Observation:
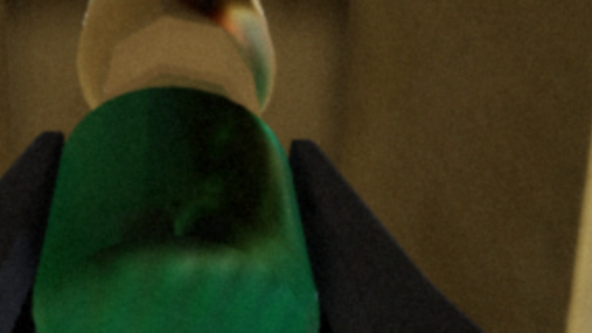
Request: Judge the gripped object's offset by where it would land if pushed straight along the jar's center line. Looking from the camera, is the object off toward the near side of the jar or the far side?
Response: Near side

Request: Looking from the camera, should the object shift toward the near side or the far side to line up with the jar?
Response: Far side

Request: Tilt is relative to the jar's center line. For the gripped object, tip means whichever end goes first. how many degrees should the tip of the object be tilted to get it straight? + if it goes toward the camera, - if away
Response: -8°
